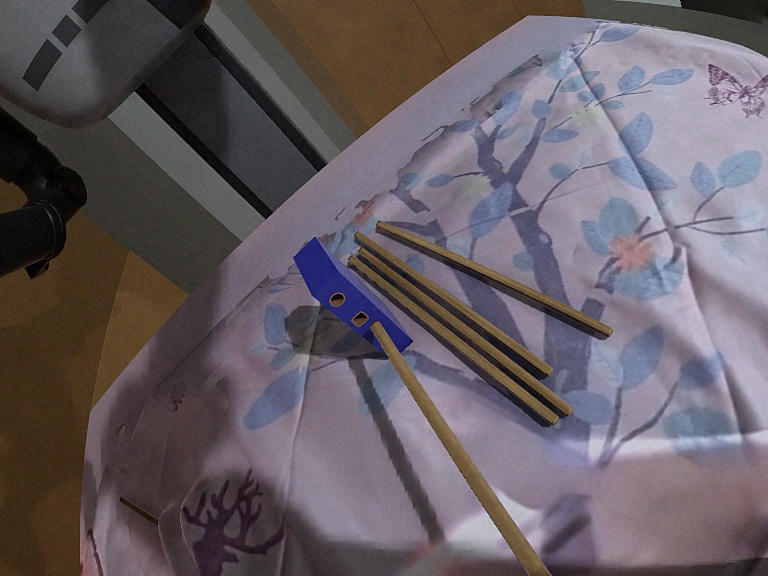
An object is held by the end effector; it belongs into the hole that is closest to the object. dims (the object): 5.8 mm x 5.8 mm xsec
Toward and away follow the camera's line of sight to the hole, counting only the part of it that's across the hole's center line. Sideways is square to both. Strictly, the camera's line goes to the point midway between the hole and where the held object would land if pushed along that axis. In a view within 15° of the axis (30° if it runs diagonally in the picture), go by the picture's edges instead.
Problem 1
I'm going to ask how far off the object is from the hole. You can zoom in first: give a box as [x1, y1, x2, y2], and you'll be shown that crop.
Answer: [320, 280, 420, 380]
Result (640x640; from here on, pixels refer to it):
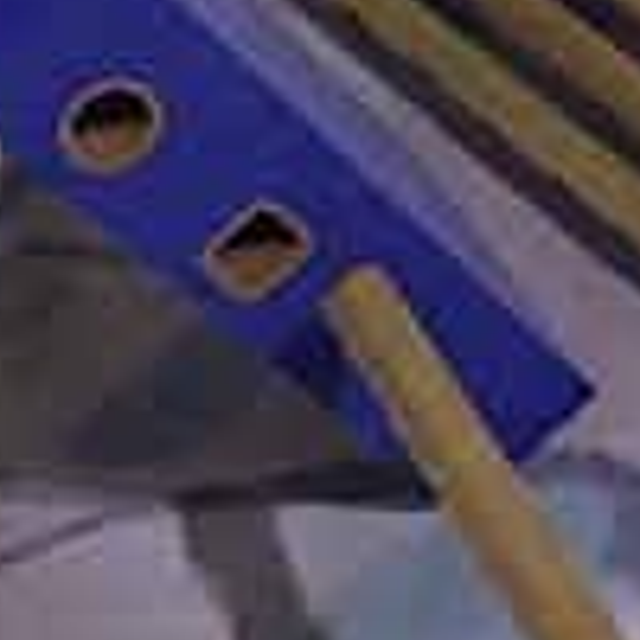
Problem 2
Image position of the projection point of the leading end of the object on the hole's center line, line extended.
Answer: (300, 318)
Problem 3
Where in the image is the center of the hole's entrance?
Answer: (256, 251)
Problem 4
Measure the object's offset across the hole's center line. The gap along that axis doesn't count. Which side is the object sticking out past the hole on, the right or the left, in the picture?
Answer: right
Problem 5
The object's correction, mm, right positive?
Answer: -4.9 mm
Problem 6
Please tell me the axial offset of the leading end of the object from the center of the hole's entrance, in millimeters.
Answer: 9.8 mm
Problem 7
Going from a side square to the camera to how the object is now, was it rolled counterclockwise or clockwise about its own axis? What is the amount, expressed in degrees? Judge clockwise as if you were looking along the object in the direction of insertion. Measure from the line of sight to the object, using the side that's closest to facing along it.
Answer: Can't tell exactly from this view: probably between 15° clockwise and 15° counterclockwise. A closer look or another angle would help.
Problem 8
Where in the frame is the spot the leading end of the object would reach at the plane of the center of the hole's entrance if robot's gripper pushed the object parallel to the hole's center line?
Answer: (306, 222)
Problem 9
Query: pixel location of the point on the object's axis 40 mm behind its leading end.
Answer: (546, 593)
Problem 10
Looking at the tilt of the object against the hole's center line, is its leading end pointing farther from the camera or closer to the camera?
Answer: Farther
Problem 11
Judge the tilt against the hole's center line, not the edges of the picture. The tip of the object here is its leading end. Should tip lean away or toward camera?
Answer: toward
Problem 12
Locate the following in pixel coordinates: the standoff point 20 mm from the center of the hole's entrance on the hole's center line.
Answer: (349, 393)
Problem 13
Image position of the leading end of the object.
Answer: (351, 288)
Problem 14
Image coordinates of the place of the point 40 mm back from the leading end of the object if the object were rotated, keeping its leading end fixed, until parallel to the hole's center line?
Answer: (573, 609)
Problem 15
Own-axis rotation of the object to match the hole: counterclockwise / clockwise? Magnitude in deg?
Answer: Hard to tell from this view: somewhere between 9° clockwise and 21° counterclockwise. I'd look again from closer, or from another side.
